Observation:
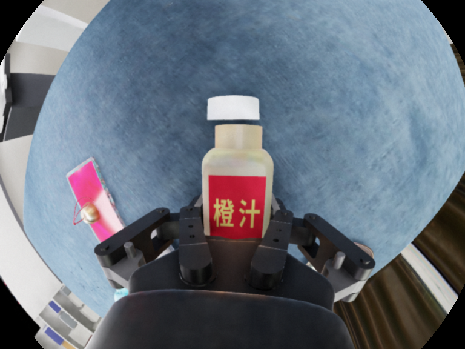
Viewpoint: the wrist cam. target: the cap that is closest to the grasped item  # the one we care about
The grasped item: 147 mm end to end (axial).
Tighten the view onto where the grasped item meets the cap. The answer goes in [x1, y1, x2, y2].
[100, 50, 310, 260]
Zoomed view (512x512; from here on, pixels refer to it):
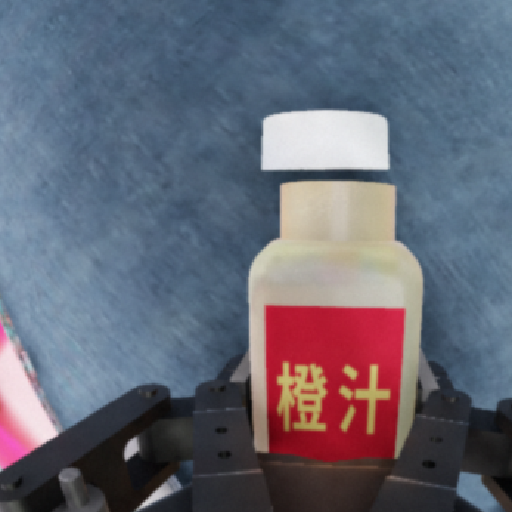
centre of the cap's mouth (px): (325, 168)
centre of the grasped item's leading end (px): (338, 186)
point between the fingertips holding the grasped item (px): (335, 374)
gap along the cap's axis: 5 mm
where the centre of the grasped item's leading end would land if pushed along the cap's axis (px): (338, 168)
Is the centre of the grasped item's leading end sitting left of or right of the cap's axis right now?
right
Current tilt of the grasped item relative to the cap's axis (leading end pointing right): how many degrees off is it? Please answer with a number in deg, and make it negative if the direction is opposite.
1.1
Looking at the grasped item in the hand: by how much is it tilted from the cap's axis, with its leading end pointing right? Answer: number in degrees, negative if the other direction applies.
1.1
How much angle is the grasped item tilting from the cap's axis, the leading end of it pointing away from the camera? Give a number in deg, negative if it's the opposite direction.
6.8
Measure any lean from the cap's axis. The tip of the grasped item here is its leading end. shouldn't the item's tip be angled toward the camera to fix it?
yes
